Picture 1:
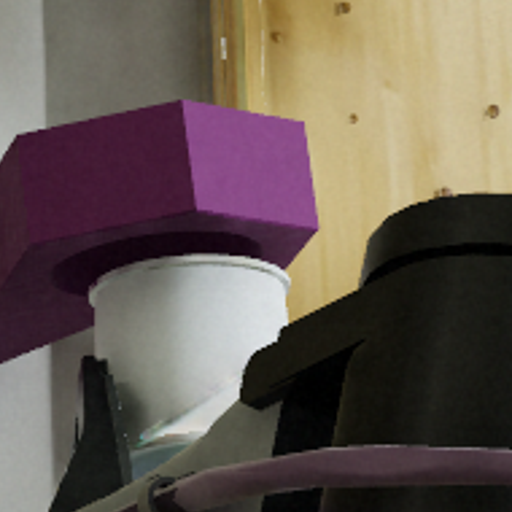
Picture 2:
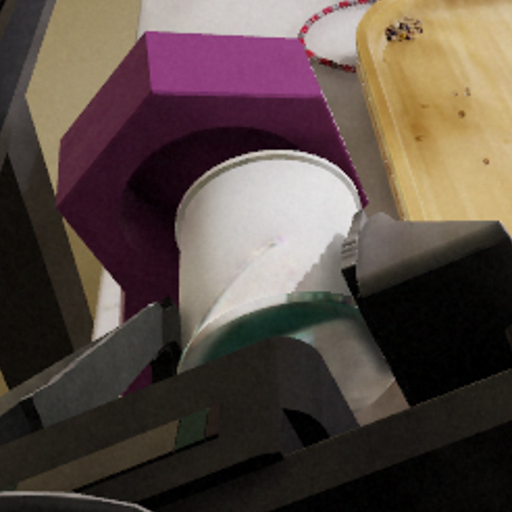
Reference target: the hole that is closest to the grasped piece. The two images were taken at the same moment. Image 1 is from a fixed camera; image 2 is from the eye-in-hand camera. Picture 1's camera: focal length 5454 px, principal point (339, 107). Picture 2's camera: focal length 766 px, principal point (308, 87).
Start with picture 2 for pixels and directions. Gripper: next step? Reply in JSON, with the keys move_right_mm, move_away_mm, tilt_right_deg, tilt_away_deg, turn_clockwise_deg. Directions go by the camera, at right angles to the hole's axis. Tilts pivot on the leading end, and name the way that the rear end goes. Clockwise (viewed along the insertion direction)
{"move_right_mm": -11.2, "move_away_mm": -5.5, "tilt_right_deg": 4, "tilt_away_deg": -1, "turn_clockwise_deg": 0}
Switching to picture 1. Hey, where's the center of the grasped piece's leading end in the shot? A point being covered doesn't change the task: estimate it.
(188, 285)
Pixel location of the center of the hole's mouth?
(156, 264)
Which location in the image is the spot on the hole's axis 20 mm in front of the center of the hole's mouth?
(166, 344)
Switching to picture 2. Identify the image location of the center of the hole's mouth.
(221, 207)
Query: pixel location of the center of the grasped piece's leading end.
(269, 220)
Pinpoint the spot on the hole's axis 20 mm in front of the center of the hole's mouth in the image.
(232, 264)
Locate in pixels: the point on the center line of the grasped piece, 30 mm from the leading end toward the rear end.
(283, 313)
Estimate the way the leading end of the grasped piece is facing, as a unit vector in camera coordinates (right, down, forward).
[-0.15, -0.58, 0.80]
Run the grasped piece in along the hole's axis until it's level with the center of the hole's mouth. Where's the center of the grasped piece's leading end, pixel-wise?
(266, 211)
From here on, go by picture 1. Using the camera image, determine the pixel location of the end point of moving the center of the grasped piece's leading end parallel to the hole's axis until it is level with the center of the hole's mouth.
(187, 272)
